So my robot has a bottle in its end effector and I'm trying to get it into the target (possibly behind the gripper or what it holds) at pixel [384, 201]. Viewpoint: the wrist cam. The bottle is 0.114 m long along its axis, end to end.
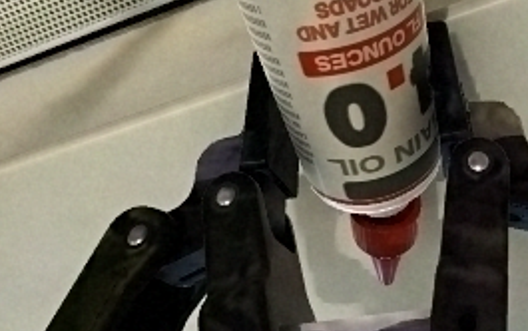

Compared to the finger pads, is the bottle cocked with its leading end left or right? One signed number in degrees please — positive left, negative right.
0
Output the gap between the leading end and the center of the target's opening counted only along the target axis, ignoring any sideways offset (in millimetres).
3.4 mm
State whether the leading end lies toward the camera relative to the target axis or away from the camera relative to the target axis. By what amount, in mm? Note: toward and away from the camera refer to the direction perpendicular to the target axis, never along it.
Away, 0.1 mm
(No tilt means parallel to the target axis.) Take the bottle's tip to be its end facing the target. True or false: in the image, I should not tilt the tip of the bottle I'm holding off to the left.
False
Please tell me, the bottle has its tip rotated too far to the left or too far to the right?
Too far to the right.
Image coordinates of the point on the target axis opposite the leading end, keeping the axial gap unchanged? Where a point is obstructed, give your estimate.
(384, 193)
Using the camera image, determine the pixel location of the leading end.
(384, 193)
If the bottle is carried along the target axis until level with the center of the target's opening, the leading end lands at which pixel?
(384, 200)
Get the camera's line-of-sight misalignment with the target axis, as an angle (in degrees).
41°
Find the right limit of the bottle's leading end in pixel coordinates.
(412, 189)
